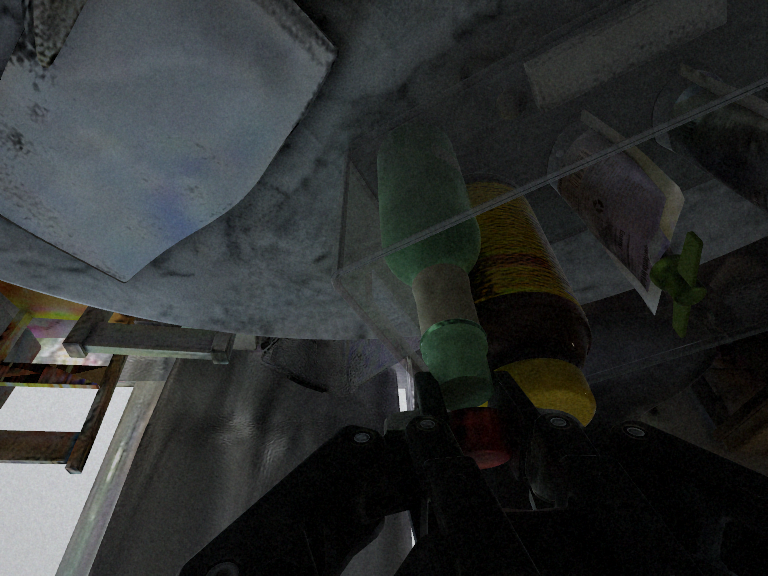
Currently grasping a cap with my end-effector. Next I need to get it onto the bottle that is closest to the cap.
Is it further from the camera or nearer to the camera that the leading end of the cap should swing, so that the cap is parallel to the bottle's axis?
Further

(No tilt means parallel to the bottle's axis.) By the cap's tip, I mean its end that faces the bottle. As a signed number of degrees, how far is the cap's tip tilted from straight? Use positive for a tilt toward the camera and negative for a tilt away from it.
+9°

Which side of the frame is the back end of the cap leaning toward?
Left
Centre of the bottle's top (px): (463, 394)
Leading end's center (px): (469, 420)
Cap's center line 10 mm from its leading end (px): (474, 450)
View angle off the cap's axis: 70°
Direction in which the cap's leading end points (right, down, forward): [-0.04, -0.79, 0.61]
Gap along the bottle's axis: 10.4 mm
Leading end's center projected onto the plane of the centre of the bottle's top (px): (464, 393)
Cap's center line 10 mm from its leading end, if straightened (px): (475, 448)
